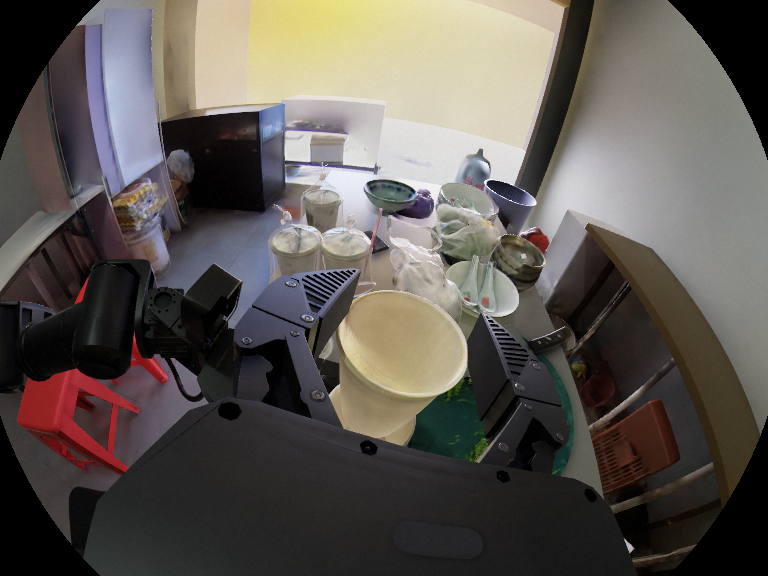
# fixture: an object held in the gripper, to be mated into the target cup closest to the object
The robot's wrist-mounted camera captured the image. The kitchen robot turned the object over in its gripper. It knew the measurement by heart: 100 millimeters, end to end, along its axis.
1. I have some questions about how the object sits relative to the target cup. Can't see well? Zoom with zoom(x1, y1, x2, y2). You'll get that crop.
zoom(280, 310, 460, 490)
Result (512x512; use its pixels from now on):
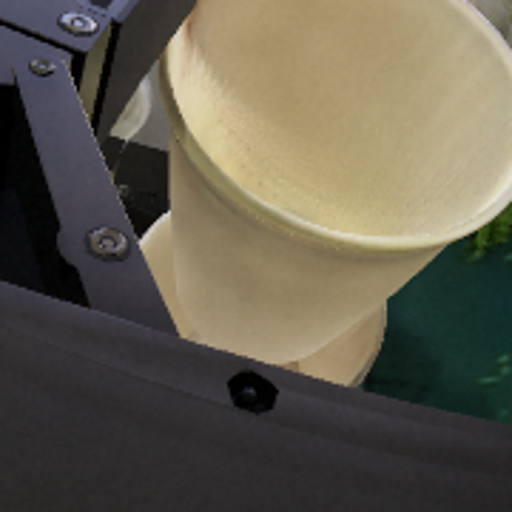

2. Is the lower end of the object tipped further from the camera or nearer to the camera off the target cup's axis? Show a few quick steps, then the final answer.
If it were straight, the object would be seen about 22° from end-on
It's seen about 28° from end-on
Its top leans 28 - 22 = 6° further from the camera, so its lower end points nearer to the camera
So: nearer

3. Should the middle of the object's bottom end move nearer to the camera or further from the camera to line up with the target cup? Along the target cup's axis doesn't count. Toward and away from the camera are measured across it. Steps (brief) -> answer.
Lower end at (263, 284), target cup at (255, 299)
Gap along the axis ≈ 3.9 mm
Pushed straight in, it lands at (262, 288)
Its miss has a component of 12.1 px further from the camera
Scale that way ≈ 3.02 px/mm
Offset = 12.1 / 3.02 = 4.0 mm
So: nearer

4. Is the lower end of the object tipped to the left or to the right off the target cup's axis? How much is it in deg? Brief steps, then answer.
Lower end at (263, 284)
50 mm back along its center line: (301, 199)
If it were straight, that would be at (284, 210)
The difference has a component of 14.5 px to the right
At about 4.09 px/mm, that's 14.5 / 4.09 = 3.5 mm
Its top leans asin(3.5 / 50) = 4° that way, so its lower end points to the left
So: left, 4 degrees
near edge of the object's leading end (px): (242, 361)
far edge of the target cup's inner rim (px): (284, 195)
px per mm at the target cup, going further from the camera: 3.0
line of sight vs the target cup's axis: 21 degrees
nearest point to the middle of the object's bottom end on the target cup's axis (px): (256, 295)
